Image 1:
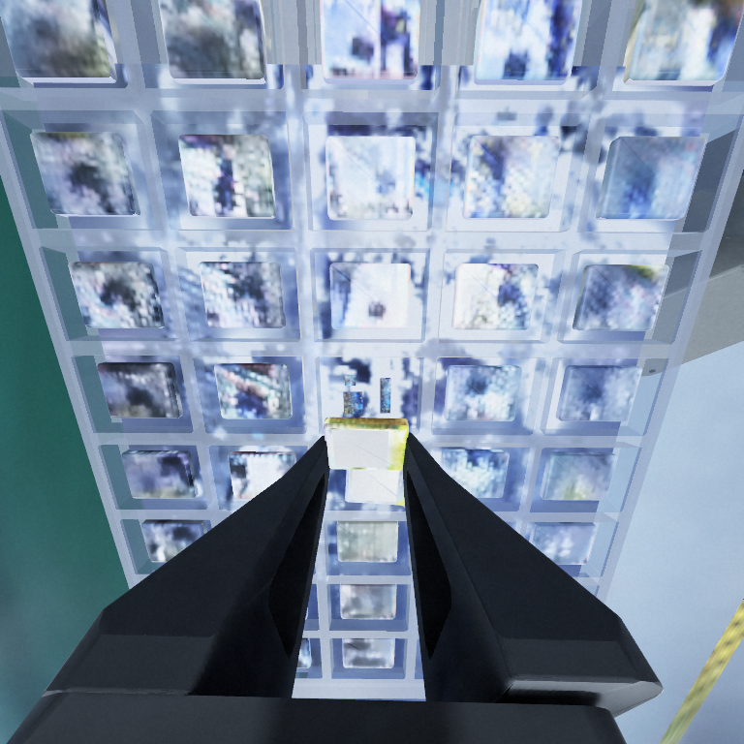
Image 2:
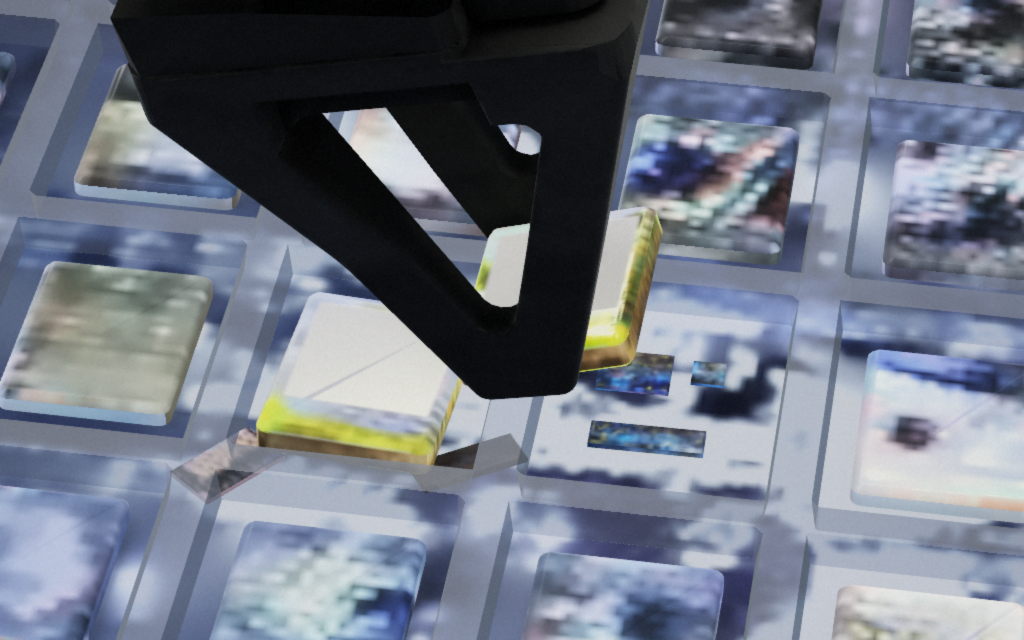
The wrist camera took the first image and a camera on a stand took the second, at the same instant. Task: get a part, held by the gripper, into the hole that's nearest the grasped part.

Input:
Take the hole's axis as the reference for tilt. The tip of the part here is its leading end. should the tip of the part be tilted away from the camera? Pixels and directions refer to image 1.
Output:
yes
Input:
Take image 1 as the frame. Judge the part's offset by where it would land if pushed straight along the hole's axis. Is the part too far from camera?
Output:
Yes
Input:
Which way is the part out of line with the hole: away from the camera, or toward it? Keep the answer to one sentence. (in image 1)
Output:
It is out of line away from the camera.
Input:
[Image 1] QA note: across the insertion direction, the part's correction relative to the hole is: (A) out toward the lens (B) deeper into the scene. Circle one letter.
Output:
A
